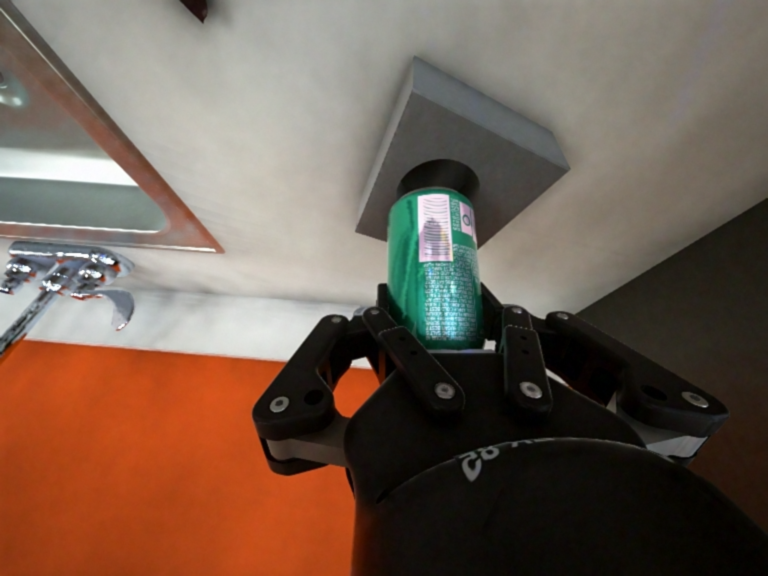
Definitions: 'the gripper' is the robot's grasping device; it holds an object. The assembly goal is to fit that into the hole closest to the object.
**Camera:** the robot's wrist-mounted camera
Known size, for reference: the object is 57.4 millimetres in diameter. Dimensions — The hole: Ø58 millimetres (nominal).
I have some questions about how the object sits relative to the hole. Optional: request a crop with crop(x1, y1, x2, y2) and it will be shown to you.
crop(230, 90, 500, 360)
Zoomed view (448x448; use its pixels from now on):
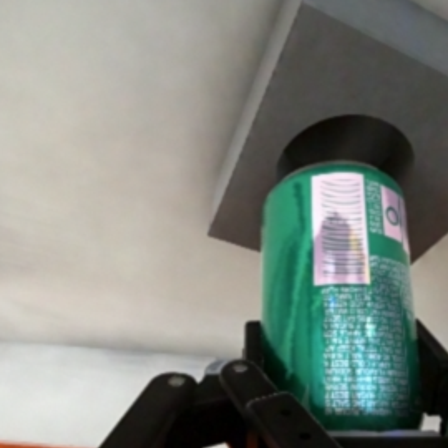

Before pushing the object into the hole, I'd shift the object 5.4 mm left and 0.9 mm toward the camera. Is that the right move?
No. That move goes the wrong way. Swing the object's rear end 15.8° toward the camera, pivoting on its leading end. Move the object 5.4 mm right and 0.9 mm toward the camera. Then guide it straight in.

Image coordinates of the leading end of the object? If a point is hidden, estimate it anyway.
(330, 196)

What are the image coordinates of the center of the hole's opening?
(342, 180)

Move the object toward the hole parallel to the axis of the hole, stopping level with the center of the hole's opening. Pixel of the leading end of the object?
(329, 183)
